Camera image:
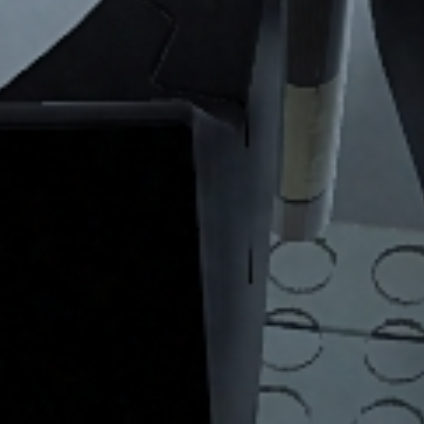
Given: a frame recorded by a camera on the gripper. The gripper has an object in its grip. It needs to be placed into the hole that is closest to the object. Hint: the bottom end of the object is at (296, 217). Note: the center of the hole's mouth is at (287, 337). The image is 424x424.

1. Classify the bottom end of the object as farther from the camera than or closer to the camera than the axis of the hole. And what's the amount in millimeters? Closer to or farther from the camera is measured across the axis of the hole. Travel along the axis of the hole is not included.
4 mm farther
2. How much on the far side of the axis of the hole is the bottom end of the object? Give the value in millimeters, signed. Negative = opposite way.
4
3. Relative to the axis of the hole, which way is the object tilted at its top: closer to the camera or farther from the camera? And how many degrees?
4° closer
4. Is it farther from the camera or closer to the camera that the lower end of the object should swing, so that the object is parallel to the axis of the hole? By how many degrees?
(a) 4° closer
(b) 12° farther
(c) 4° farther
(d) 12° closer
a
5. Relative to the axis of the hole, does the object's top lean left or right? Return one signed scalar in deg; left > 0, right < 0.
0
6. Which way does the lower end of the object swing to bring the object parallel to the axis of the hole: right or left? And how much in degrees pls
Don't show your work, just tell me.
0°
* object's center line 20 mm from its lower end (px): (301, 149)
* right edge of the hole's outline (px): (322, 339)
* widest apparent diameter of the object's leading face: 66 px
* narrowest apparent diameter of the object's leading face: 55 px
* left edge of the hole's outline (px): (251, 335)
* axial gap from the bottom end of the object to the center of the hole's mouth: 34 mm
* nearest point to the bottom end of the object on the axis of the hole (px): (295, 240)
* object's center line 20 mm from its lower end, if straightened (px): (302, 141)
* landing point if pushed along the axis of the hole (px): (288, 316)
